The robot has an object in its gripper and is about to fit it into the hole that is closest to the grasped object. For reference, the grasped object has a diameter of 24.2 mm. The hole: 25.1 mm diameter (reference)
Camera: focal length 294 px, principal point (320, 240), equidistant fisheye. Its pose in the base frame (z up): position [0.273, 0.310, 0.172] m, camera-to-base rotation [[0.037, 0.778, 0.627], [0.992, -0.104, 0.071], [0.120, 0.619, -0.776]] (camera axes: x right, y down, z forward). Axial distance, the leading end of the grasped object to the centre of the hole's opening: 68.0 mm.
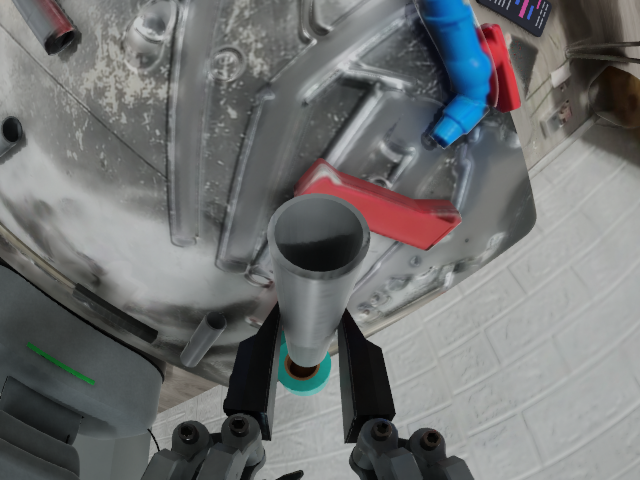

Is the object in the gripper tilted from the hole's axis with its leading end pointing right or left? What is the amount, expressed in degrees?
Left, 4°
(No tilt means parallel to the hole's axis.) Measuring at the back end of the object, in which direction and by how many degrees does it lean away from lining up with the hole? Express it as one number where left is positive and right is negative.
-4°
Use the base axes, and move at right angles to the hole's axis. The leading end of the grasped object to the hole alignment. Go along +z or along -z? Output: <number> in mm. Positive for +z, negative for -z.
-7
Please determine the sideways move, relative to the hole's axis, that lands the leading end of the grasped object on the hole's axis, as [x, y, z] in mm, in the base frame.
[-1.7, -6.8, -6.8]
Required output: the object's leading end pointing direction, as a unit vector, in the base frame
[0.95, -0.06, -0.31]
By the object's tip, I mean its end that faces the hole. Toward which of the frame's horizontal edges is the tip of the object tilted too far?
Toward the top edge
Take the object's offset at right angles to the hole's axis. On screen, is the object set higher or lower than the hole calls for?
lower
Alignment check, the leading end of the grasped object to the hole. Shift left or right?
Left
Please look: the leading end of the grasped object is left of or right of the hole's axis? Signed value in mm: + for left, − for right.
-8
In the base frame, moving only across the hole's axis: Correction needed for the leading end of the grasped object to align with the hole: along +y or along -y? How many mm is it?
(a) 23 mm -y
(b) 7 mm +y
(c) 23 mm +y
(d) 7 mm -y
d
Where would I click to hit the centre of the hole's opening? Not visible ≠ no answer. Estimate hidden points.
(302, 363)
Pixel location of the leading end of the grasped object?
(307, 348)
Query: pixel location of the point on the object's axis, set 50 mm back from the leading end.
(309, 325)
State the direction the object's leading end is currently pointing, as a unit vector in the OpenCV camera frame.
[-0.06, 0.55, 0.83]
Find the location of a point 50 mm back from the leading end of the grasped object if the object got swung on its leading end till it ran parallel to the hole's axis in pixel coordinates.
(302, 318)
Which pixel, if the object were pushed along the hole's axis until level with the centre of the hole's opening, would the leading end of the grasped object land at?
(311, 370)
